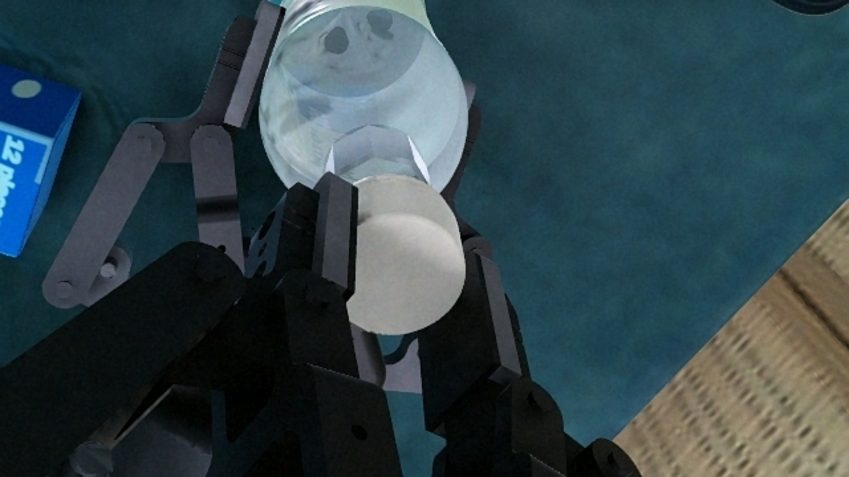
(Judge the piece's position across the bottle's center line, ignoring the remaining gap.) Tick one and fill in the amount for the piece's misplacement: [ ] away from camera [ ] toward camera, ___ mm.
Away from camera, 3.2 mm
